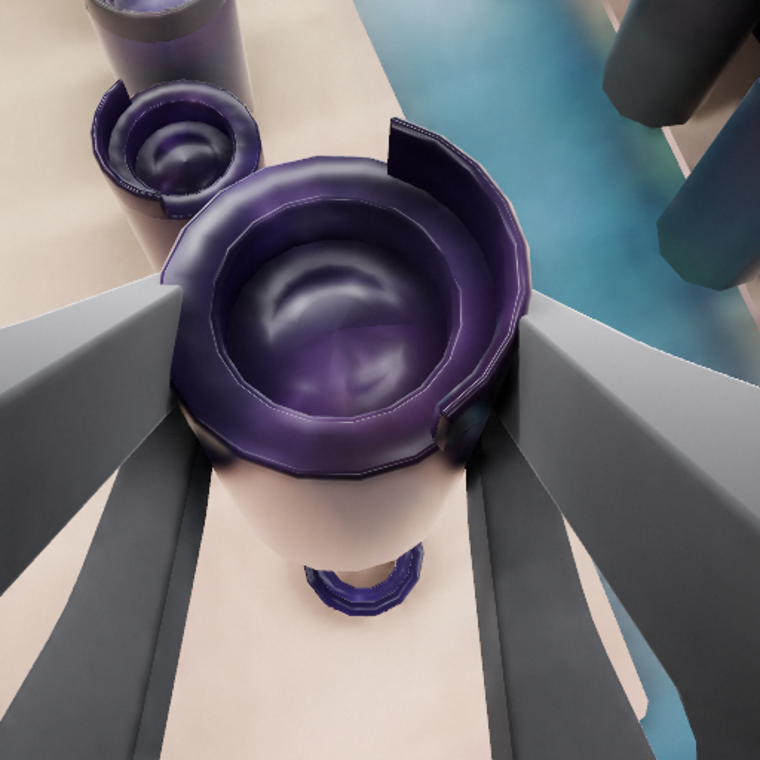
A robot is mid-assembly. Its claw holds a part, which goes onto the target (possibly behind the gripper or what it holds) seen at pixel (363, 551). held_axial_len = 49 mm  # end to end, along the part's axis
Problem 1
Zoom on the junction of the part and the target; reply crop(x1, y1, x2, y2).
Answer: crop(70, 180, 540, 650)
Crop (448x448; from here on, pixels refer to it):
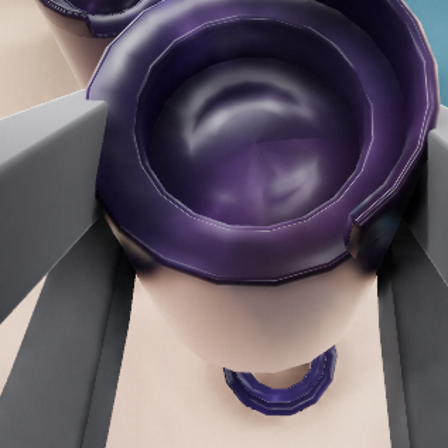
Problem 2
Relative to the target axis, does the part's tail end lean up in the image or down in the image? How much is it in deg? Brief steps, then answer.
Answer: Bottom at (259, 261)
30 mm back along its center line: (256, 175)
If it were straight, that would be at (256, 197)
The difference has a component of 22.2 px up in the image
At about 9.37 px/mm, that's 22.2 / 9.37 = 2.4 mm
Its tail end leans asin(2.4 / 30) = 5° that way, so its bottom points down in the image
Final answer: 5° up
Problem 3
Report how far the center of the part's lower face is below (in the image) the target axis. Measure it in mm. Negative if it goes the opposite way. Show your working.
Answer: Bottom at (259, 261), target at (279, 353)
Gap along the axis ≈ 65.7 mm
Pushed straight on, it lands at (263, 328)
Its miss has a component of 25.6 px up in the image
Scale that way ≈ 4.76 px/mm
Offset = 25.6 / 4.76 = 5.4 mm
Final answer: -5.4
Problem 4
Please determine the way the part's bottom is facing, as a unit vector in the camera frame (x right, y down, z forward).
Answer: [-0.03, 0.37, 0.93]
